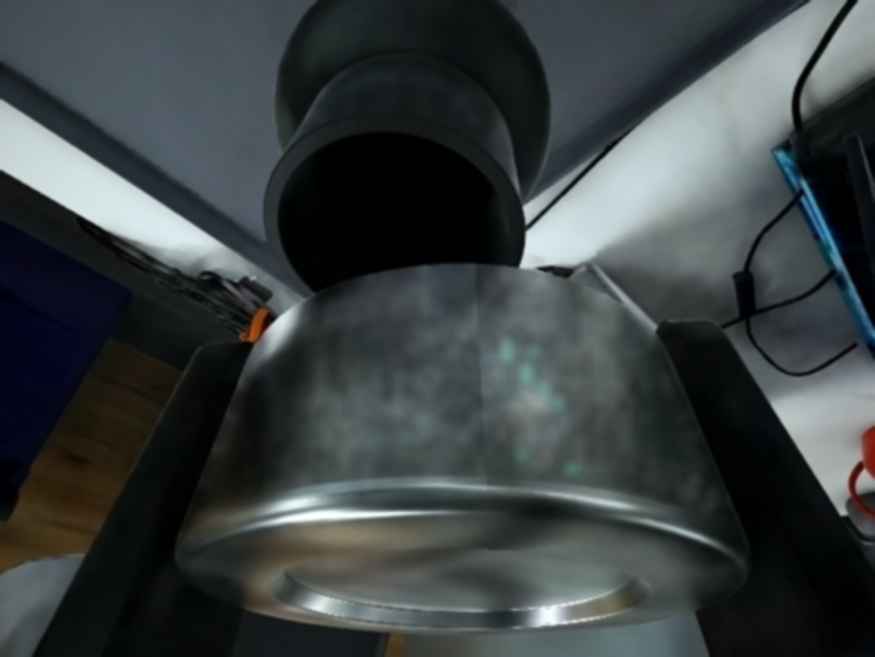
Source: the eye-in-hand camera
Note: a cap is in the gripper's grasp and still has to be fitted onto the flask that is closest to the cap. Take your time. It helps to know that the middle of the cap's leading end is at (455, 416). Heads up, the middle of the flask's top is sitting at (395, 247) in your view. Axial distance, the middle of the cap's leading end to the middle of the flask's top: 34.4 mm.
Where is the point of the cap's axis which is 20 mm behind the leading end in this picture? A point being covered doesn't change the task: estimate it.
(456, 573)

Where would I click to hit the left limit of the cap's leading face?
(251, 404)

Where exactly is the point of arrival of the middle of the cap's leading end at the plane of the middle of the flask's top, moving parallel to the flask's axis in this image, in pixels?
(456, 264)

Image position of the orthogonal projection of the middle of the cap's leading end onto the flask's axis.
(370, 399)

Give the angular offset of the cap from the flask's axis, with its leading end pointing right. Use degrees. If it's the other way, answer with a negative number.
-1

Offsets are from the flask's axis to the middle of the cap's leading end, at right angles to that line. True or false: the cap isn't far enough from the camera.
False

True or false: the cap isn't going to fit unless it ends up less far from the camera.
True

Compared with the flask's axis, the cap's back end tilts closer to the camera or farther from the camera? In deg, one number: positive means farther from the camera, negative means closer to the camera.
1

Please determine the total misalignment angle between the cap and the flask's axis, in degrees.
2 degrees
